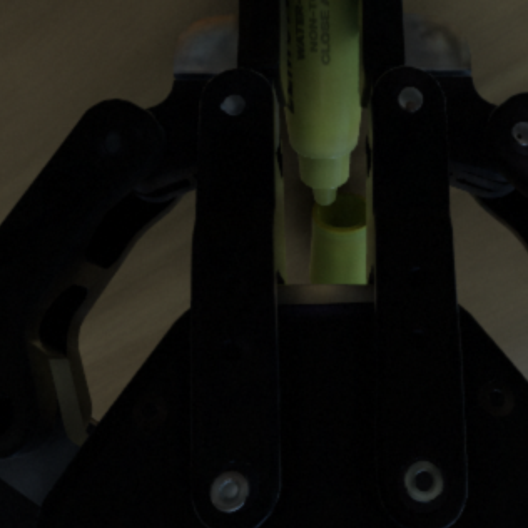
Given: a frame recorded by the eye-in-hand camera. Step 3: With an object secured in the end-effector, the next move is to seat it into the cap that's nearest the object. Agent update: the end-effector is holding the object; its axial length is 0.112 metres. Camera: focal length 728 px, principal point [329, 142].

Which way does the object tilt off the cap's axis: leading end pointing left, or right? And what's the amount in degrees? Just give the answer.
1° left

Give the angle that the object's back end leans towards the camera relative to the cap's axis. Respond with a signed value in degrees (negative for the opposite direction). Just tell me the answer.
-1

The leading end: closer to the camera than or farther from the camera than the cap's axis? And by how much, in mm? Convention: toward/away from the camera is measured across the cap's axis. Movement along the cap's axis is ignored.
0.2 mm closer

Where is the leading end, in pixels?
[325, 205]

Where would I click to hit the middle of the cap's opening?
[343, 210]

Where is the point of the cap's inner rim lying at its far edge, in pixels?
[342, 195]

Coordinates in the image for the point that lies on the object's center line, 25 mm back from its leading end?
[323, 119]

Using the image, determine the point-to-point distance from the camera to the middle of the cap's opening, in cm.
18.3 cm

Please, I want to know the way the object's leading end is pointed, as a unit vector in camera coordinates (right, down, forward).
[0.01, 0.84, 0.55]

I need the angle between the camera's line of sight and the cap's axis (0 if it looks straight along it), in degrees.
51

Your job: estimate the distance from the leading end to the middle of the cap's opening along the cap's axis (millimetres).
2.1

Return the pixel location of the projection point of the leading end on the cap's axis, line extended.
[343, 204]

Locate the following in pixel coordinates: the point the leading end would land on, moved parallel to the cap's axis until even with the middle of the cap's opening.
[325, 211]

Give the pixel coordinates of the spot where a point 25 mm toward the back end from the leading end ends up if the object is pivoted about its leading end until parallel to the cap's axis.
[322, 119]
